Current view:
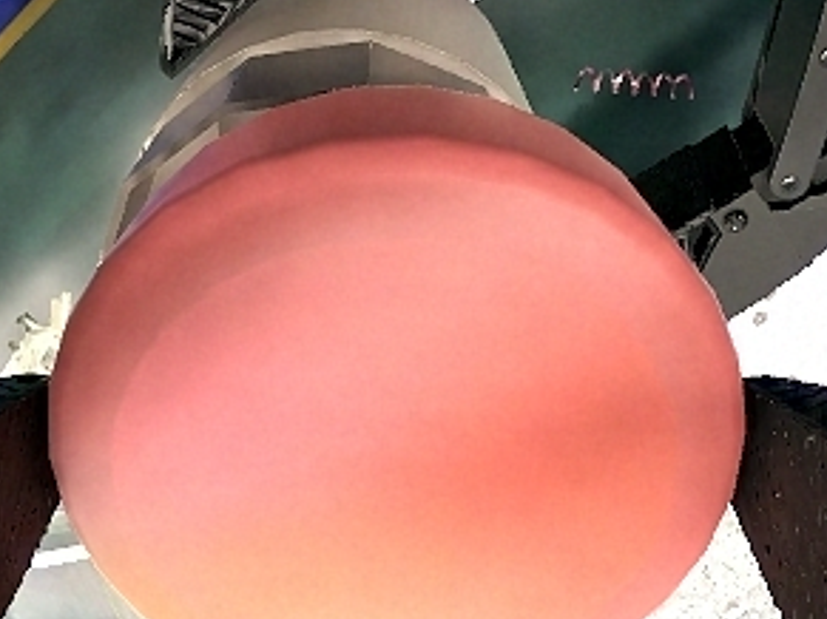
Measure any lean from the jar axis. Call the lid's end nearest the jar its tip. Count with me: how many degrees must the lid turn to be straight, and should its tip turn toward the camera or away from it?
5 degrees, toward the camera.
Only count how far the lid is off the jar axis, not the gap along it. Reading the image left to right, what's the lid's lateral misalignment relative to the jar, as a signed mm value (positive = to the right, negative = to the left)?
+8.9 mm
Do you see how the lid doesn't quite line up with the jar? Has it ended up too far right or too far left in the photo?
It's ended up too far right.
